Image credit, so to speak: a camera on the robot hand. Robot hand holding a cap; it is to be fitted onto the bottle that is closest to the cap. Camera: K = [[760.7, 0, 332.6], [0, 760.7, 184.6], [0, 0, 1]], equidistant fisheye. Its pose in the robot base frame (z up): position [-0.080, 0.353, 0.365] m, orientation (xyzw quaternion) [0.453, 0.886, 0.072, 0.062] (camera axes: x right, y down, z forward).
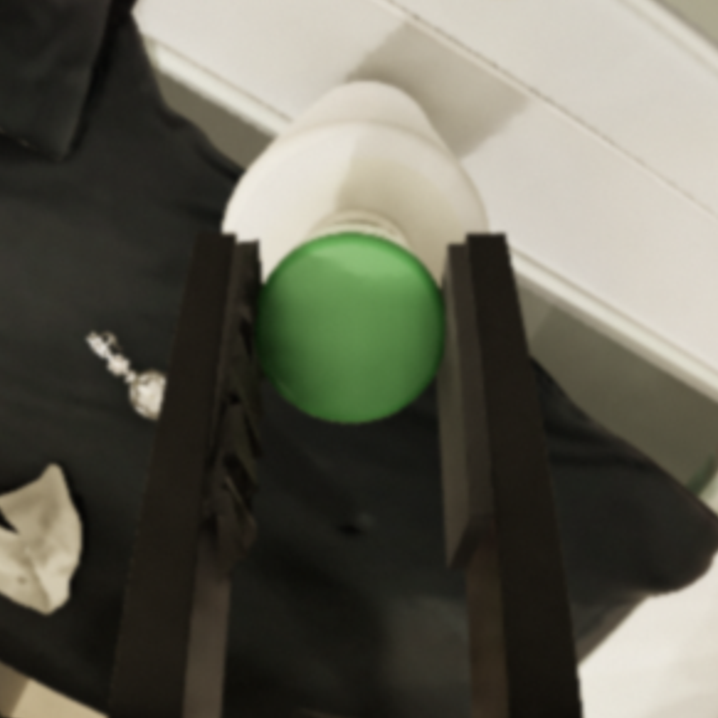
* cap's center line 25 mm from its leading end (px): (350, 331)
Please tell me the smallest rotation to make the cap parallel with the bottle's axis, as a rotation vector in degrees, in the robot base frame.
[-5, 9, 0]
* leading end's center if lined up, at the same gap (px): (354, 306)
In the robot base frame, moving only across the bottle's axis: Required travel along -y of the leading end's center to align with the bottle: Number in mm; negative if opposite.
-0.5
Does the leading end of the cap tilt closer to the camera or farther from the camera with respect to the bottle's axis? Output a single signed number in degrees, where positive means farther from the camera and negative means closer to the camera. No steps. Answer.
10
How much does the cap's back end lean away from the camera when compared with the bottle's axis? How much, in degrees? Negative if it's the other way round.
-10
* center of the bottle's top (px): (355, 277)
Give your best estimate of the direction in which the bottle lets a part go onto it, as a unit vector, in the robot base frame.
[0.00, 0.00, -1.00]
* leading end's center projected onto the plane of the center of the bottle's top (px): (353, 276)
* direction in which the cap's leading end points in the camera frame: [0.03, -0.01, 1.00]
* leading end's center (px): (351, 305)
